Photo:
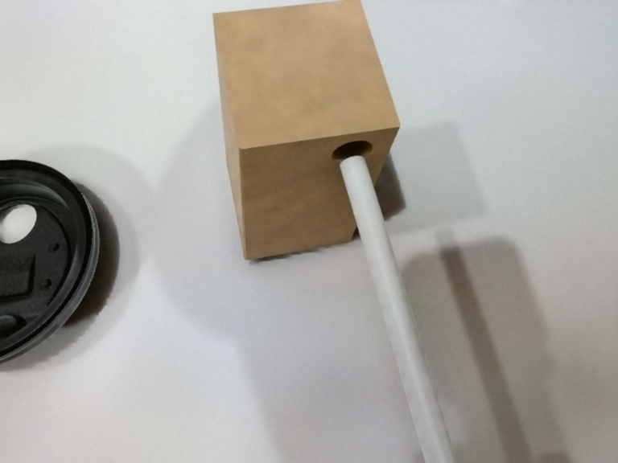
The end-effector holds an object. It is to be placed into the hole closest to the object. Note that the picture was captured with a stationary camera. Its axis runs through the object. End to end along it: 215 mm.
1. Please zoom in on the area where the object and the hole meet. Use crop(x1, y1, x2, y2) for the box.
crop(280, 130, 410, 260)
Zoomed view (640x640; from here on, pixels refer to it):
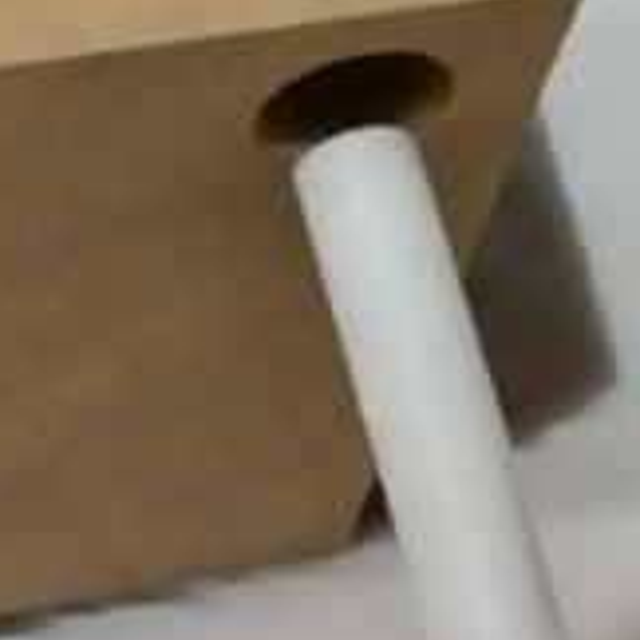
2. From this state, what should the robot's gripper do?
Move the object 3.0 mm towards the camera. Then slide it straight in.
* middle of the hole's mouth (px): (354, 107)
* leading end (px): (354, 159)
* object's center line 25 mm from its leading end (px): (463, 543)
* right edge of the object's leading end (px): (415, 141)
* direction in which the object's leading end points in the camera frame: [-0.22, -0.91, 0.34]
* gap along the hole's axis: 1.8 mm
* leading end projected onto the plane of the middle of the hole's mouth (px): (347, 133)
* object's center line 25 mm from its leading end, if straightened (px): (460, 542)
